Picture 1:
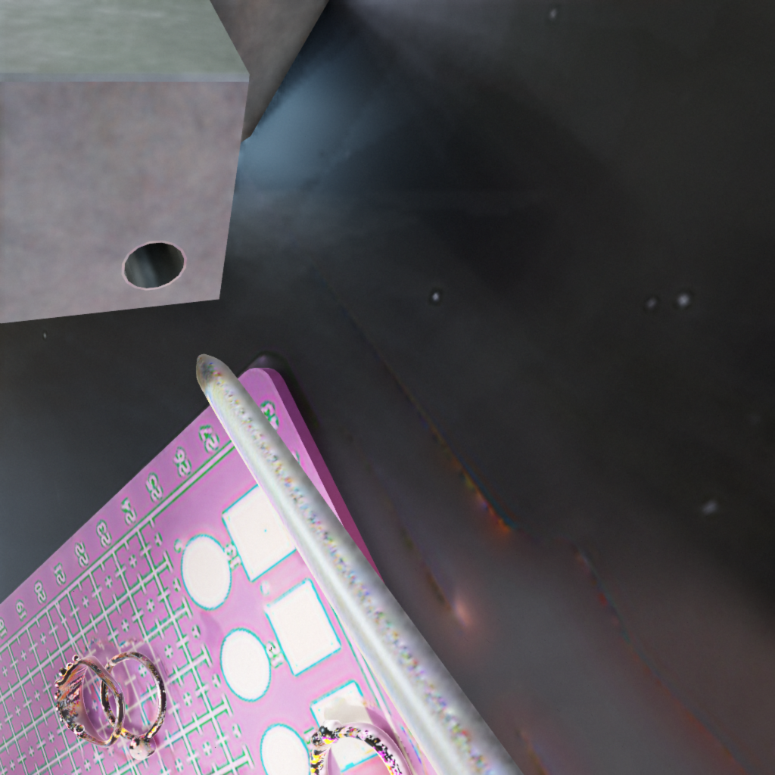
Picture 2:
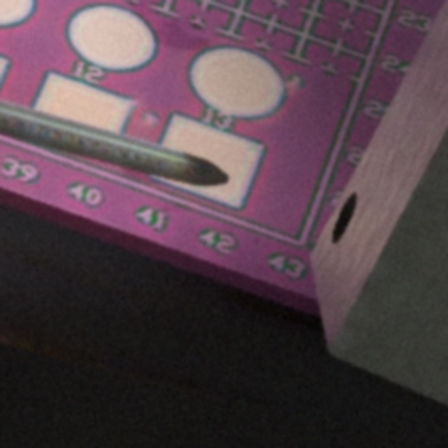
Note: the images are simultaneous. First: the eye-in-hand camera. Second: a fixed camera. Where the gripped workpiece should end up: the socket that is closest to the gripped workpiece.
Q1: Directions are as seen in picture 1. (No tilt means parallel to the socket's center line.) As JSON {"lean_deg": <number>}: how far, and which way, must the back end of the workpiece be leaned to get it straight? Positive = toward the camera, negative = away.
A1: {"lean_deg": -17}
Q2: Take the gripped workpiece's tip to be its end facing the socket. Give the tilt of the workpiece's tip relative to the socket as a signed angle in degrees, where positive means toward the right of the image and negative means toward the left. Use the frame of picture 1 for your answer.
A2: -6°
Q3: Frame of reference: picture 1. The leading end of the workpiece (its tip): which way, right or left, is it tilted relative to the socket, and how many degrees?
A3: Left, 6°
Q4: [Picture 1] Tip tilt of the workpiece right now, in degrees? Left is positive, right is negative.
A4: +6°
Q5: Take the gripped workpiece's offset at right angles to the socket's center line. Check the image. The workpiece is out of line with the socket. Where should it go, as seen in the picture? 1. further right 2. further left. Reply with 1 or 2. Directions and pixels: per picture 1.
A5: 2
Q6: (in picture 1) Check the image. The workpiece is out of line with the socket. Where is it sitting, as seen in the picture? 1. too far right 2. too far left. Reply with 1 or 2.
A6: 1
